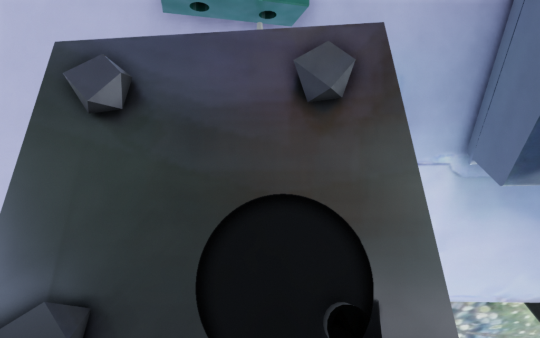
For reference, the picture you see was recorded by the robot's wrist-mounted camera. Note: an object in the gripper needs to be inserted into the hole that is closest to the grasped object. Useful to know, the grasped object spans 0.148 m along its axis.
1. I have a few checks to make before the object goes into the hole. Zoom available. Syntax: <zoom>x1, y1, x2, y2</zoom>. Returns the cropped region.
<zoom>210, 0, 310, 100</zoom>
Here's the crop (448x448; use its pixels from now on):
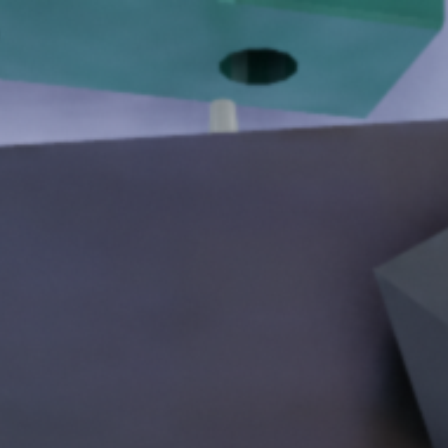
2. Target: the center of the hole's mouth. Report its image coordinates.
(258, 67)
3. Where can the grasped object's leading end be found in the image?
(222, 105)
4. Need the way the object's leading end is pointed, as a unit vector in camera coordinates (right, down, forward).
[-0.04, -1.00, 0.02]
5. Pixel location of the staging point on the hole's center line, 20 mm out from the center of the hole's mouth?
(262, 319)
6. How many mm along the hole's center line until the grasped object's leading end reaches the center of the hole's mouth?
3.0 mm
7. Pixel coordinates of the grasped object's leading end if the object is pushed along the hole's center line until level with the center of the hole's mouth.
(221, 67)
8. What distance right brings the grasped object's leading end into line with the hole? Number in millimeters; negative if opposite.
3.0
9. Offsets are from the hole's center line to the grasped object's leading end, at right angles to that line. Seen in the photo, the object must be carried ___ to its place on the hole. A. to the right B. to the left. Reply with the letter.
A
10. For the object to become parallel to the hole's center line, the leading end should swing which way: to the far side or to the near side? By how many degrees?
6° to the near side
